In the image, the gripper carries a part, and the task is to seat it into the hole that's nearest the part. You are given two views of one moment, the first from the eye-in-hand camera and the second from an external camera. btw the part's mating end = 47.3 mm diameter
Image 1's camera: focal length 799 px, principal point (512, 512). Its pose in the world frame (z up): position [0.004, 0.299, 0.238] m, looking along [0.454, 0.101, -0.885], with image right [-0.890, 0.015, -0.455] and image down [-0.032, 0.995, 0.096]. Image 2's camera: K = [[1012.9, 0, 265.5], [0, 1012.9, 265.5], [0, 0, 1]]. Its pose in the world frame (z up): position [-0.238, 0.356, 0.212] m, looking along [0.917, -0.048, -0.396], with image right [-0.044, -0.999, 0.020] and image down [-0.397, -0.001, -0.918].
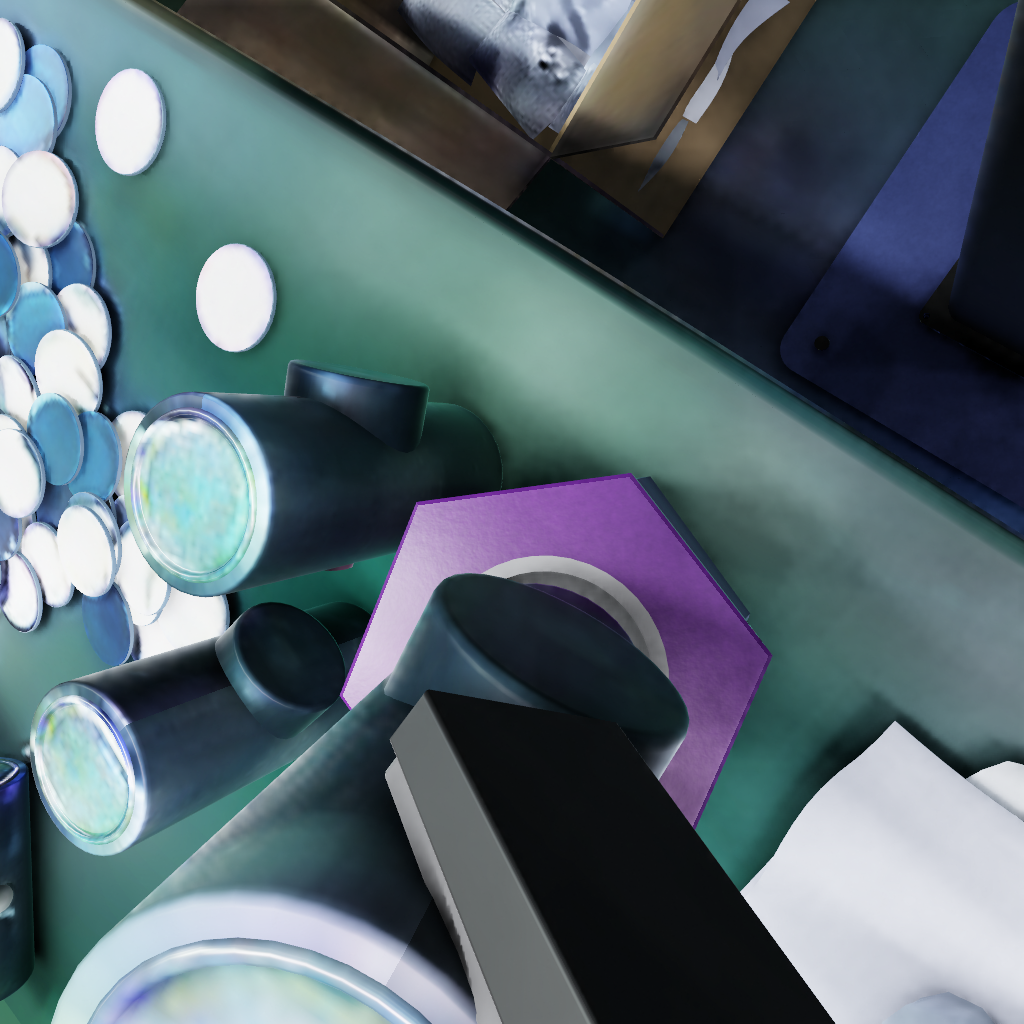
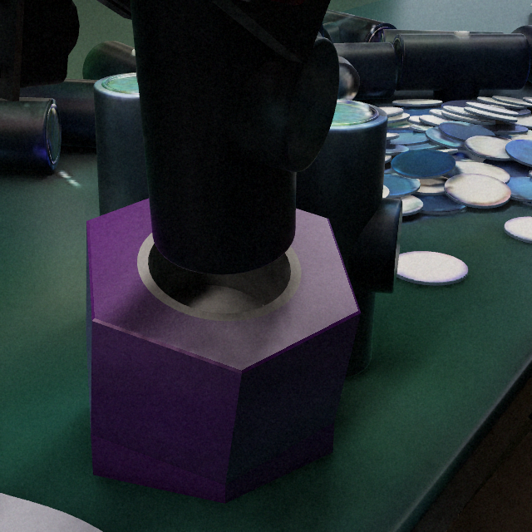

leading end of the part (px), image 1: (537, 689)
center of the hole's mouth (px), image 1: (545, 677)
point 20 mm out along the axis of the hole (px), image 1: (532, 698)
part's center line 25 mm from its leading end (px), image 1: (511, 737)
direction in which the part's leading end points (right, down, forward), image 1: [0.22, -0.14, 0.97]
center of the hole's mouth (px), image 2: (219, 264)
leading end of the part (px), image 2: (224, 233)
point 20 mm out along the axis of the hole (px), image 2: (225, 218)
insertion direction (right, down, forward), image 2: [-0.12, 0.76, 0.64]
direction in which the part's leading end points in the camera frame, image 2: [0.01, 0.79, 0.61]
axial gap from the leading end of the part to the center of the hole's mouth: 13 mm
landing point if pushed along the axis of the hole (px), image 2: (220, 264)
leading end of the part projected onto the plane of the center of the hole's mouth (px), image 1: (545, 675)
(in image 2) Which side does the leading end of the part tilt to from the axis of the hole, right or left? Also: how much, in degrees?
7 deg right
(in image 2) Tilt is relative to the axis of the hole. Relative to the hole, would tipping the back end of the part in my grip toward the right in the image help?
Yes
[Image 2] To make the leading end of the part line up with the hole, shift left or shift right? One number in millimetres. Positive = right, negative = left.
0
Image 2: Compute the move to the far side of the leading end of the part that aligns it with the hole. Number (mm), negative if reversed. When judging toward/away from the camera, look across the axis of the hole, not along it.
0
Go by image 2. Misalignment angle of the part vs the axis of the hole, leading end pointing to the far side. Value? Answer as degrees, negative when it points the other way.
-2
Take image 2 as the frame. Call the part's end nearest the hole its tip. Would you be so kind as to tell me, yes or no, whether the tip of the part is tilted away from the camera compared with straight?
No
